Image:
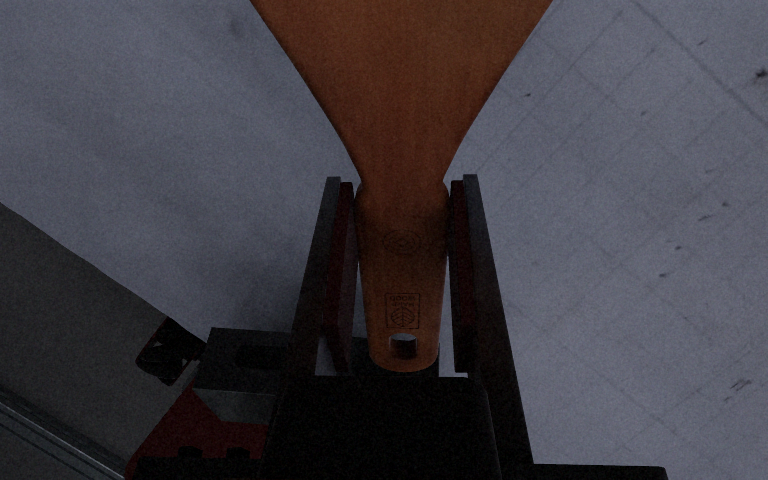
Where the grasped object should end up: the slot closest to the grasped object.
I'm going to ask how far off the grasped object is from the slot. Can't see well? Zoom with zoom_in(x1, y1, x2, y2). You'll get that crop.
zoom_in(260, 230, 470, 440)
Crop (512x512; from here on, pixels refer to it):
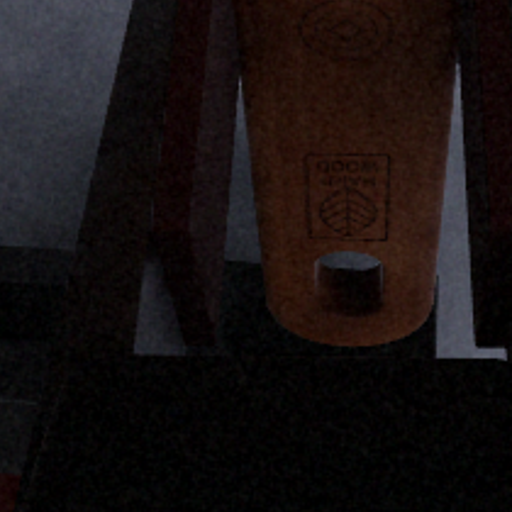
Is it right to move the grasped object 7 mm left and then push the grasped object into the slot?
Not yet. Tilt the grasped object's tail end 4° to the near side, pivoting on its leading end. Roll it 3° clockwise, as seen from its tail end. Then make that move, and guide it straight in.
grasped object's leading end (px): [349, 328]
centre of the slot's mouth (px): [306, 331]
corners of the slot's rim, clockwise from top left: [228, 297], [390, 309], [387, 367], [220, 354]
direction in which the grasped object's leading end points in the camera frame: [0.03, 0.65, 0.76]
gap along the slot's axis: 2 mm
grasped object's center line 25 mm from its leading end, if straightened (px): [348, 258]
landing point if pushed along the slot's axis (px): [349, 332]
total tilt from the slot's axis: 4°
